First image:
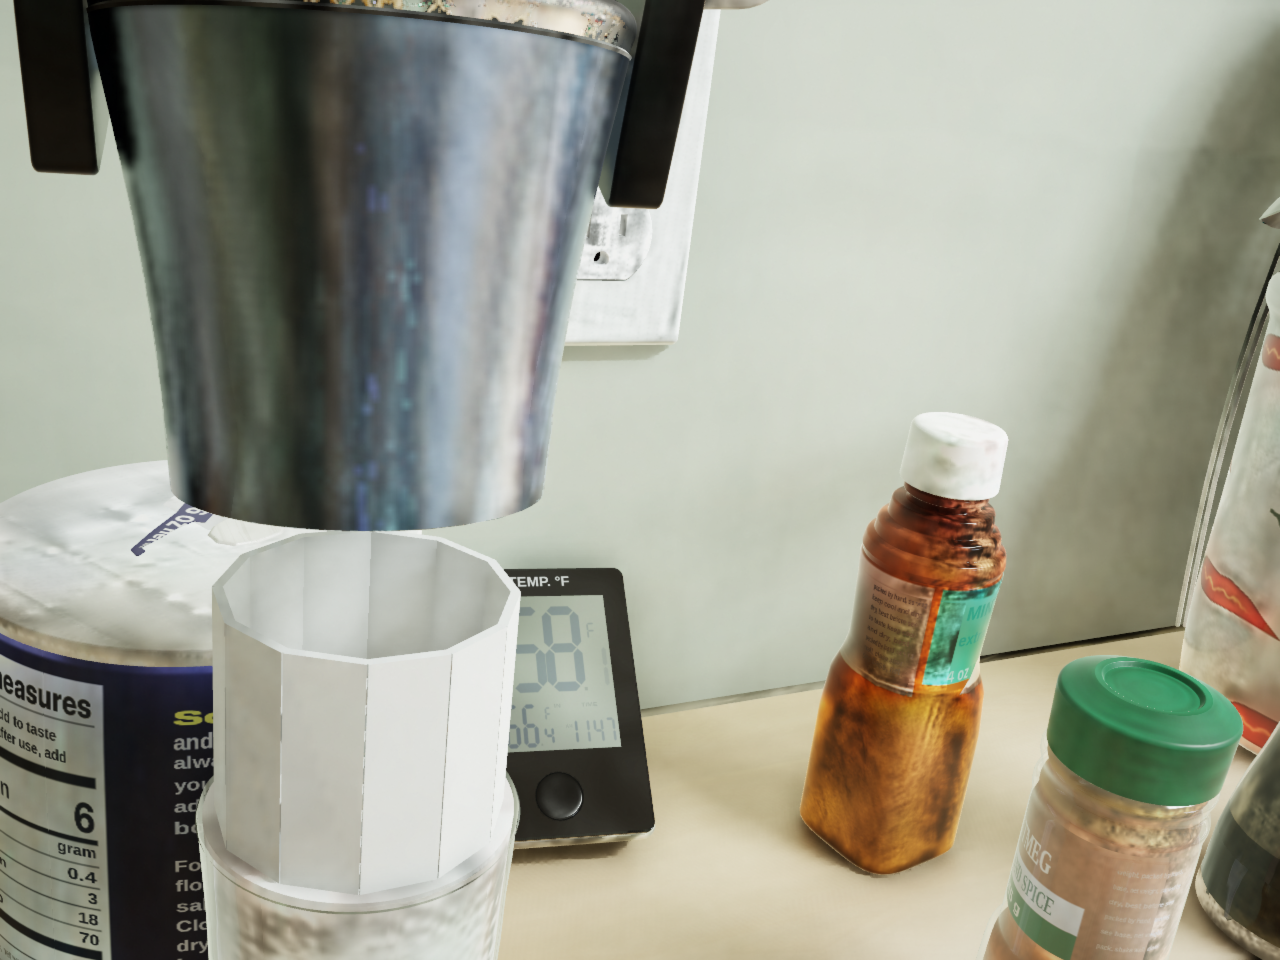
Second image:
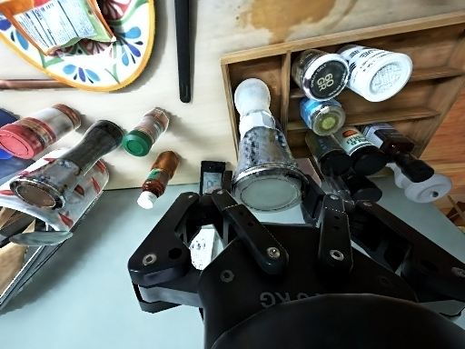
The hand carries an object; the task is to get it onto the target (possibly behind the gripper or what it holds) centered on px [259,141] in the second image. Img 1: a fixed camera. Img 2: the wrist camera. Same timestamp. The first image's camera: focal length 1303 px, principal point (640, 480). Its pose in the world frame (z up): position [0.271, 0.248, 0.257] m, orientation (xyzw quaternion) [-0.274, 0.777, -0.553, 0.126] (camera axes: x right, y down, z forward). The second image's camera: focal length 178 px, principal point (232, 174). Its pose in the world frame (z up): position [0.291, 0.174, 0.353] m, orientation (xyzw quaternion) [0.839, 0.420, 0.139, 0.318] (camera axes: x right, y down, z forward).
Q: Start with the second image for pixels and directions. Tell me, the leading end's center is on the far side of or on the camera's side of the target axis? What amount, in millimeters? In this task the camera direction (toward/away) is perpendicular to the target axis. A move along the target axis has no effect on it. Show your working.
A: The second image: leading end at (262, 146), target at (259, 141)
The first image: leading end at (362, 484), target at (370, 589)
Let g be the gap along the axis, d the offset away from the second image's camera, and s the offset to the right in the second image
s ≈ 3.1 mm
In the second image it looks 5.7 mm out along the axis: 0.51 g + 0.86 d - 0.01 s = 5.7
In the first image it looks 13.6 mm out along the axis: 0.89 g + 0.41 d - 0.17 s = 13.6
Solving: g = 17.6 mm, d = -3.8 mm
So: Camera's side, 3.8 mm
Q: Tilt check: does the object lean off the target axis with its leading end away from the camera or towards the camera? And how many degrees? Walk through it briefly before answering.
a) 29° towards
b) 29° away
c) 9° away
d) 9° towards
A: If it were straight, the object would be seen about 32° from end-on
It's seen about 41° from end-on
Its tail end leans 41 - 32 = 9° away from the camera, so its leading end points towards the camera
So: d
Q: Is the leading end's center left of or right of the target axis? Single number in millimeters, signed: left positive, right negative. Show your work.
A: Leading end at (262, 146), target at (259, 141)
Gap along the axis ≈ 17.5 mm
Pushed straight on, it lands at (261, 138)
Its miss has a component of 2.8 px right
Scale that way ≈ 0.9 px/mm
Offset = 2.8 / 0.9 = 3.1 mm
So: -3.1
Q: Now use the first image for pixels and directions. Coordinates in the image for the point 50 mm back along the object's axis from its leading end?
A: (368, 86)
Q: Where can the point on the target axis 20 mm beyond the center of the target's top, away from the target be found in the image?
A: (375, 454)
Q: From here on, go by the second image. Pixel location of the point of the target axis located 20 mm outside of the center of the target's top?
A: (260, 151)
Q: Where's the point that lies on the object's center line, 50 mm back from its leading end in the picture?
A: (267, 184)
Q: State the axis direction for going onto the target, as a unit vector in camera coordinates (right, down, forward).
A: [0.03, -0.65, 0.76]
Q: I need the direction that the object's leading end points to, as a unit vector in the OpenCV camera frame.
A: [0.04, -0.76, 0.65]
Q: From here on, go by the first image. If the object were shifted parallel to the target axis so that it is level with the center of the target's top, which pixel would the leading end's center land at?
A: (358, 604)
